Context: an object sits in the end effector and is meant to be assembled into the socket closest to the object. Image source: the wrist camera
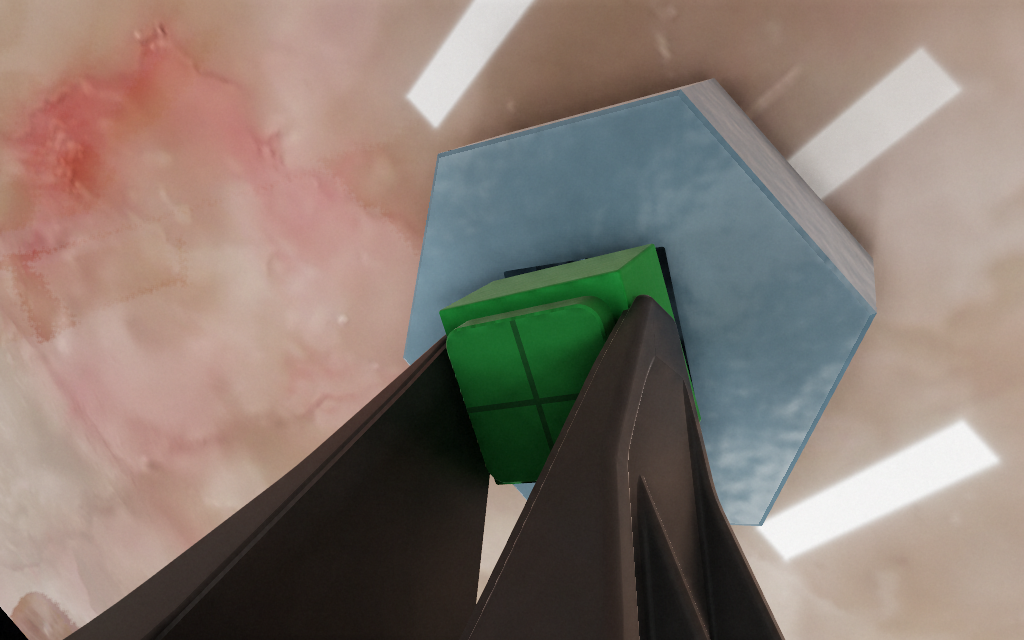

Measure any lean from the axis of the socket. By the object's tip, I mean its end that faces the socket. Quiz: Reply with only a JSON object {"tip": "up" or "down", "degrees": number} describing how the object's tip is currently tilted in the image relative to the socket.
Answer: {"tip": "down", "degrees": 3.1}
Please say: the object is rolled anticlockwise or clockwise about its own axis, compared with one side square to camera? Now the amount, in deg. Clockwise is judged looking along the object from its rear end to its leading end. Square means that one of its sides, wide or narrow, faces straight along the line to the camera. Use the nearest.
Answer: Clockwise, 31.9°
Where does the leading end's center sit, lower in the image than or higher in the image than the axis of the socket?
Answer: Higher
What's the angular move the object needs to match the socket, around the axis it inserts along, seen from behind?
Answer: 4.3 degrees clockwise
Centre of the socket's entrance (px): (598, 340)
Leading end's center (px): (592, 348)
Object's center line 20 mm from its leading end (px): (548, 391)
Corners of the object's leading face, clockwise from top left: (491, 281), (654, 242), (702, 420), (540, 436)
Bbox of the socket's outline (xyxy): [503, 246, 698, 418]
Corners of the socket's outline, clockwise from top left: (503, 271), (664, 246), (698, 413), (543, 418)
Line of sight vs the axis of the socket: 29.4°
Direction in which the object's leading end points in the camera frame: [0.44, -0.30, 0.85]
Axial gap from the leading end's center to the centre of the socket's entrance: 10 mm
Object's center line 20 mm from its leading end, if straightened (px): (550, 397)
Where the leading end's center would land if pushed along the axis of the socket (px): (608, 328)
